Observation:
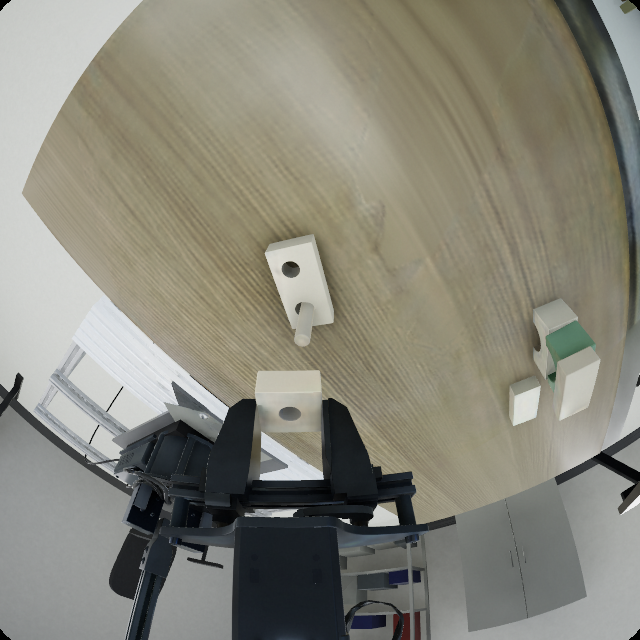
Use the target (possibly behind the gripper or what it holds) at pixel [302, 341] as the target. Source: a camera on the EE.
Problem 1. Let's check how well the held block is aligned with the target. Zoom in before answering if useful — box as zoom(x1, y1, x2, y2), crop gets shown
zoom(200, 330, 330, 460)
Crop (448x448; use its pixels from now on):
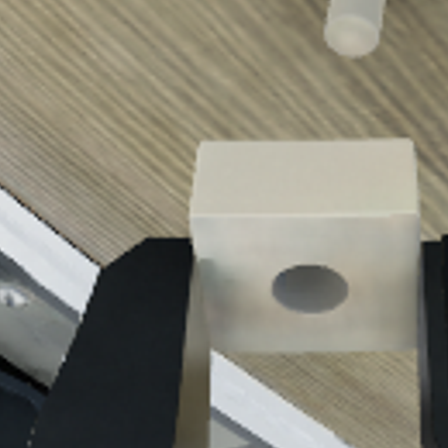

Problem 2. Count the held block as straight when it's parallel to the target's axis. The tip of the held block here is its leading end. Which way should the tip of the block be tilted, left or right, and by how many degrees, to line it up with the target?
Right, 6 degrees

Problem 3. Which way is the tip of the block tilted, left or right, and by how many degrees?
Left, 6 degrees

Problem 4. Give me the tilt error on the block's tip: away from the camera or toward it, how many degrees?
Away from the camera, 5°

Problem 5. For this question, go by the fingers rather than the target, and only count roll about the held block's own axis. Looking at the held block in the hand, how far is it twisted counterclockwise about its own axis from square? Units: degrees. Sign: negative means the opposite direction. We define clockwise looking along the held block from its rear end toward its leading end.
0

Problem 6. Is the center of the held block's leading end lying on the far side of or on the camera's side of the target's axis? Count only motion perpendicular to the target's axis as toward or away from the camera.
Far side

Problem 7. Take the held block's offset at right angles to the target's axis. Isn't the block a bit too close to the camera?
No
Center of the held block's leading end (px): (310, 212)
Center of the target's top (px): (351, 38)
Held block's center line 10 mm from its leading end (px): (309, 262)
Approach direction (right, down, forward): [0.06, -0.58, 0.81]

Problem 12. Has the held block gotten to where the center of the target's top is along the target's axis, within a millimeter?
No
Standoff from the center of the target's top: 33.3 mm
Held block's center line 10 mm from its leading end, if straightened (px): (301, 265)
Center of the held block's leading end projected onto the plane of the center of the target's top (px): (335, 62)
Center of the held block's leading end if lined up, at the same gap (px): (327, 188)
